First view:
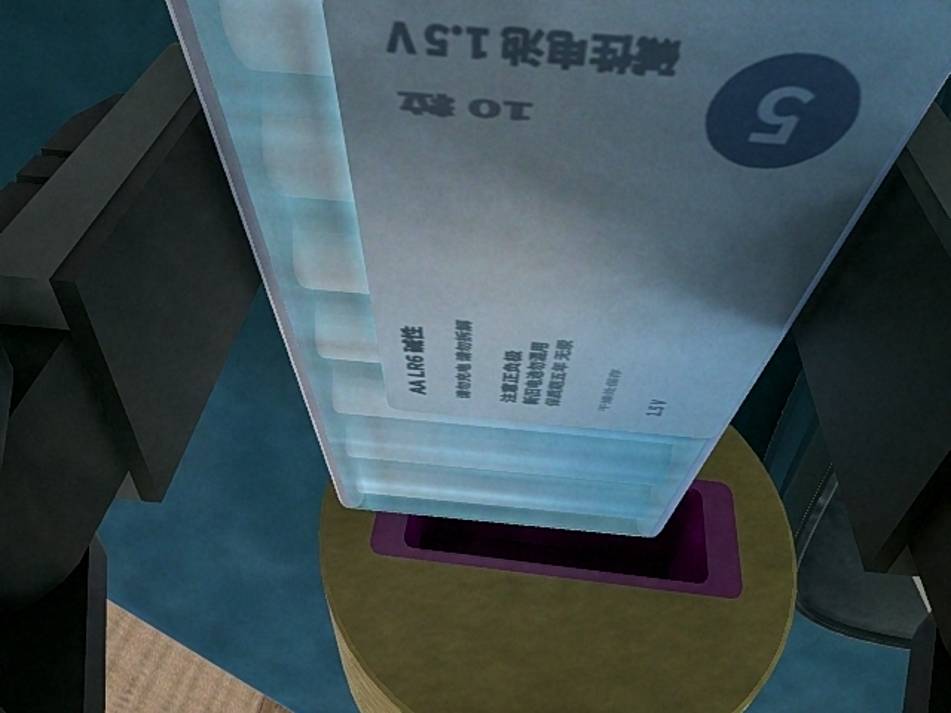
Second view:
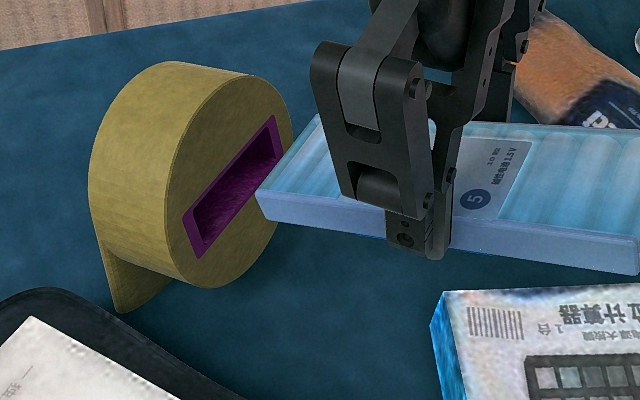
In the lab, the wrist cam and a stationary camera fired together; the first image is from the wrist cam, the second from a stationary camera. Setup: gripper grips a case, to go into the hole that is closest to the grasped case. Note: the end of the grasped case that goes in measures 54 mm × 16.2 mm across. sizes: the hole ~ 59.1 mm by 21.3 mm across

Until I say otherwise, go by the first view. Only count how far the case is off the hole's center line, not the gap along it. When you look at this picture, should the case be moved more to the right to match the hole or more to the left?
right
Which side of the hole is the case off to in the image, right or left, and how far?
Left, 11.2 mm
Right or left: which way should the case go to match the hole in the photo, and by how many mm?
Right, 11.2 mm
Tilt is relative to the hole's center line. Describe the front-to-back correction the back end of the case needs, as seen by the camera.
Leaning away from the camera
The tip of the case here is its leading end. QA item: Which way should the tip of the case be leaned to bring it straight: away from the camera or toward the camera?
The tip should be leaned 10° toward the camera.
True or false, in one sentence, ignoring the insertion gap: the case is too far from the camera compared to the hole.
False, it is not too far from the camera.
